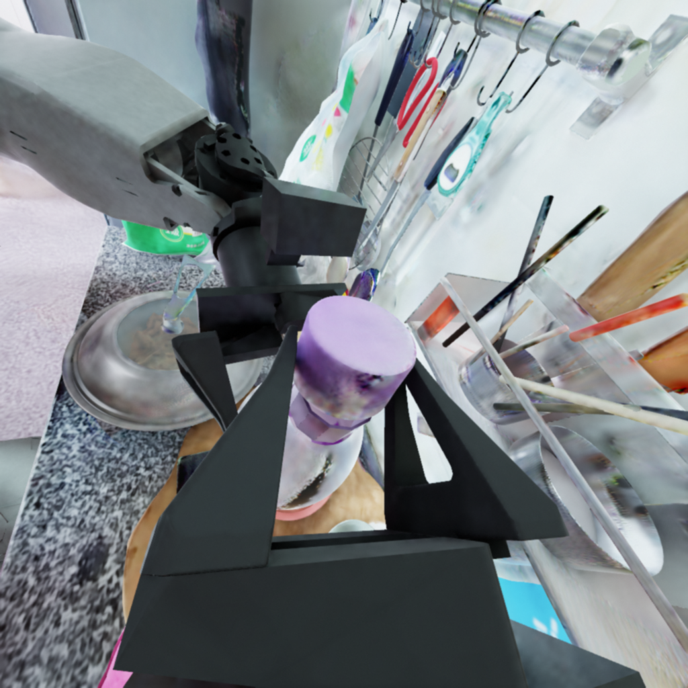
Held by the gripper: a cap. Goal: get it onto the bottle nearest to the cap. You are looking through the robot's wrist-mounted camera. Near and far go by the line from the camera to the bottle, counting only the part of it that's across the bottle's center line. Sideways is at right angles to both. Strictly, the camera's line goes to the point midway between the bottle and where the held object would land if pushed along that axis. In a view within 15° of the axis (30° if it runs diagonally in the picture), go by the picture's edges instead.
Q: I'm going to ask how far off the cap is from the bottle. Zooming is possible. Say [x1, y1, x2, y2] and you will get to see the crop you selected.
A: [240, 270, 400, 430]
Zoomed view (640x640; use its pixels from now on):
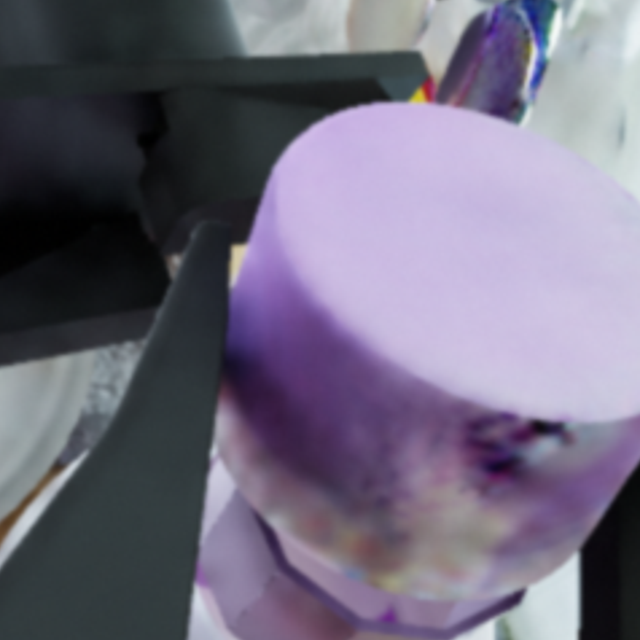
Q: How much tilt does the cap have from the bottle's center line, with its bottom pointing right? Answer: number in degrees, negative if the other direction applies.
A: +9
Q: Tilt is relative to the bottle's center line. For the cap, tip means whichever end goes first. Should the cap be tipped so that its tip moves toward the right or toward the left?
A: Its tip should move toward the left.
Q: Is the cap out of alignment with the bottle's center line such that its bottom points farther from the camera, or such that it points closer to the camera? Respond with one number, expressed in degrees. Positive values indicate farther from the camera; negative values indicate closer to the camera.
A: -6
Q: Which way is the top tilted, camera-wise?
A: Away from the camera.
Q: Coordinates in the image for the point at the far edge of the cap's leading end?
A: (504, 312)
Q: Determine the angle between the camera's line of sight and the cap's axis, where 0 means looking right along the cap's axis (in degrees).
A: 43
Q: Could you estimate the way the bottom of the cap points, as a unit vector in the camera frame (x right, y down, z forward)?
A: [-0.32, 0.69, 0.65]
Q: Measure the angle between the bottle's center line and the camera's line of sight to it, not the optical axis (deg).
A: 33
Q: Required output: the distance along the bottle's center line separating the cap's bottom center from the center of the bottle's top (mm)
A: 11.4
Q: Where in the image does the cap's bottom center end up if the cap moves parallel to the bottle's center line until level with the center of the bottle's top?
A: (378, 450)
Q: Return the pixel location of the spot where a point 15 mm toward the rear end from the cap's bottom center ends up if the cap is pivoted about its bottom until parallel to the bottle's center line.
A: (466, 344)
